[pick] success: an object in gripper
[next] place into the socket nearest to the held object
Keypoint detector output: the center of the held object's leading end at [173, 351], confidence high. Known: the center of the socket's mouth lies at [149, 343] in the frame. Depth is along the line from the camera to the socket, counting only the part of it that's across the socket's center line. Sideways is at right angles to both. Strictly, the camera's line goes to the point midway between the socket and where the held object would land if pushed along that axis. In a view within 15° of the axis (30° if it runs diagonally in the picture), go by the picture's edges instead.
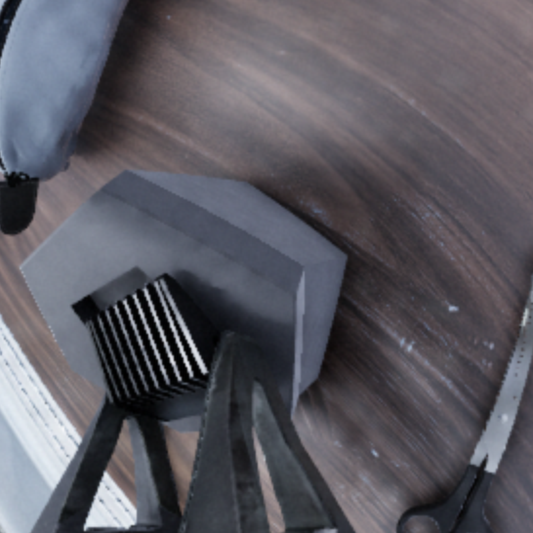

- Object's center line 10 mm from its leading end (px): [162, 371]
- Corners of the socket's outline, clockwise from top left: [64, 309], [146, 260], [247, 382], [152, 400]
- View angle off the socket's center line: 54.8°
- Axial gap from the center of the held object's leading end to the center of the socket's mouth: 5 mm
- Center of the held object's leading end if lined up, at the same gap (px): [143, 353]
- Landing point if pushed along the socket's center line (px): [179, 342]
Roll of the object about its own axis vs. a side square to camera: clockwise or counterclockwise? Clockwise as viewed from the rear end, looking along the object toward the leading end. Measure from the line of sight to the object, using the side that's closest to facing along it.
Clockwise
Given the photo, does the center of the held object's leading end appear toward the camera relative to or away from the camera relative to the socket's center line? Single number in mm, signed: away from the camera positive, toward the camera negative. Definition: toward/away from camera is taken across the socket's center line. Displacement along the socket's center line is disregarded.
-11
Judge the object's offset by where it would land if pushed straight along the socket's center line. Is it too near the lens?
Yes
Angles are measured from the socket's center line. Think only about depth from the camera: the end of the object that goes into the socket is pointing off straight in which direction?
Away from the camera
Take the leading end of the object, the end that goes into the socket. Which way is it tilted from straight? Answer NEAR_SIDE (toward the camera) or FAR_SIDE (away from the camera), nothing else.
FAR_SIDE
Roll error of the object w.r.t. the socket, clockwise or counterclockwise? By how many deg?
1.0° counterclockwise
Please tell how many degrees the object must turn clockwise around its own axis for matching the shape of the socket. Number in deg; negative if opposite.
+1.0
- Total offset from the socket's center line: 14 mm
